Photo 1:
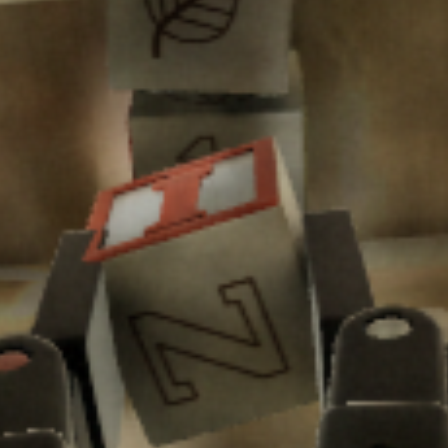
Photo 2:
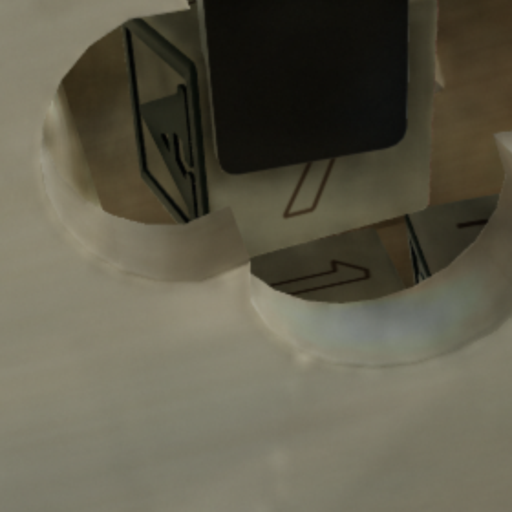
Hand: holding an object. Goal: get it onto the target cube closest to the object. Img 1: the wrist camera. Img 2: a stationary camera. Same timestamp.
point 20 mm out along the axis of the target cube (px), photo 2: (272, 185)
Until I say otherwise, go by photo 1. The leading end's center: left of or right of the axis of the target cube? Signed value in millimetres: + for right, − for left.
-0.1
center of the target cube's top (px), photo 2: (297, 294)
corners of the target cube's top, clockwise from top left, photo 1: (124, 117), (306, 110), (310, 264), (140, 269)
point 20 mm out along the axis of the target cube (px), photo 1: (216, 251)
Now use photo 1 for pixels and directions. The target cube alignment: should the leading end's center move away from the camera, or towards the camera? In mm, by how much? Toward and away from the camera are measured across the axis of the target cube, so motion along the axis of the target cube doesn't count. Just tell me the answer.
towards, 0.3 mm
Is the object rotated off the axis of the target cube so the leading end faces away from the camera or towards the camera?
away
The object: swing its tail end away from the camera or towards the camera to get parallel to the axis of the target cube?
away
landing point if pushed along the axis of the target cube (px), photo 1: (219, 194)
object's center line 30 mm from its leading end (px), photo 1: (213, 334)
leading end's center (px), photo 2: (272, 193)
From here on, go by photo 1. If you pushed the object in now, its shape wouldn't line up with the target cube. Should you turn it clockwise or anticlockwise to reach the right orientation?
Turn it clockwise.
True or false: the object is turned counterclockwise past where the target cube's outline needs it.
True
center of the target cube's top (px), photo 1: (220, 193)
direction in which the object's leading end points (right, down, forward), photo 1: [0.01, -0.38, 0.92]
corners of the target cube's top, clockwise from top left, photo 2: (190, 264), (375, 223), (431, 332), (210, 374)
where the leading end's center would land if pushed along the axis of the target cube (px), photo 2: (295, 294)
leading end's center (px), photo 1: (215, 249)
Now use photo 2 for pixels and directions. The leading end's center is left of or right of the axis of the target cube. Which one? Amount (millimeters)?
left, 0.3 mm
